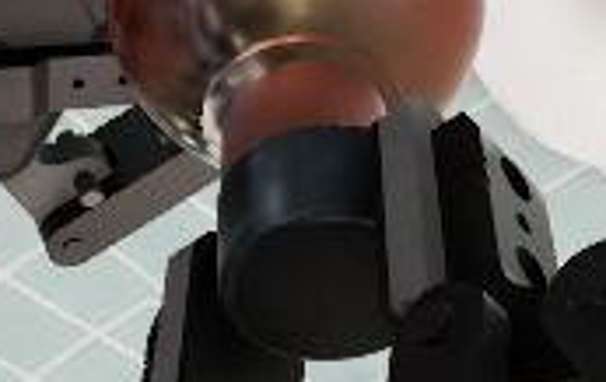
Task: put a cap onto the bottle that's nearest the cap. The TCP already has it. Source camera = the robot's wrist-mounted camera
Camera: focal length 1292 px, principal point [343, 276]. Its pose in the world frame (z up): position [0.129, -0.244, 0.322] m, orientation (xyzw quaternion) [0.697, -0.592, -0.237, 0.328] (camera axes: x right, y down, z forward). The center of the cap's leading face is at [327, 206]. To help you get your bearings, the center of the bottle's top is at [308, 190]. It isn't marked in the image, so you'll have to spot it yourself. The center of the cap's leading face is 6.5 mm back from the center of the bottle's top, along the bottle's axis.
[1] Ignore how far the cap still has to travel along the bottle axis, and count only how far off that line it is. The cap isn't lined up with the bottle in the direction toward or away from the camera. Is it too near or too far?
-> Too near
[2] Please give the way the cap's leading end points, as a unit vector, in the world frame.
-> [0.00, 0.01, -1.00]
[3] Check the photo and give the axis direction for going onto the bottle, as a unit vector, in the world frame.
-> [0.00, 0.00, -1.00]
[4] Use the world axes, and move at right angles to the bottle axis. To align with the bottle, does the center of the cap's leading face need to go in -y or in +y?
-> +y
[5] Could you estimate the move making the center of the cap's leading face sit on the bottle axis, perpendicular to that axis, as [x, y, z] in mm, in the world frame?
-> [-3.5, 1.8, 0.0]
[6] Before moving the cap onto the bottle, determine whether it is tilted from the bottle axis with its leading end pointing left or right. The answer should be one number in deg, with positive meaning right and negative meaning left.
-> 0
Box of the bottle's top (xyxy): [220, 125, 394, 250]
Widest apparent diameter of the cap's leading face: 221 px
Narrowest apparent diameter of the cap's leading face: 157 px
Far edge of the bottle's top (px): [312, 251]
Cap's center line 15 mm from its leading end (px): [333, 286]
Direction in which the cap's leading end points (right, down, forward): [-0.07, -0.74, 0.67]
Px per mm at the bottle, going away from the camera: 5.0
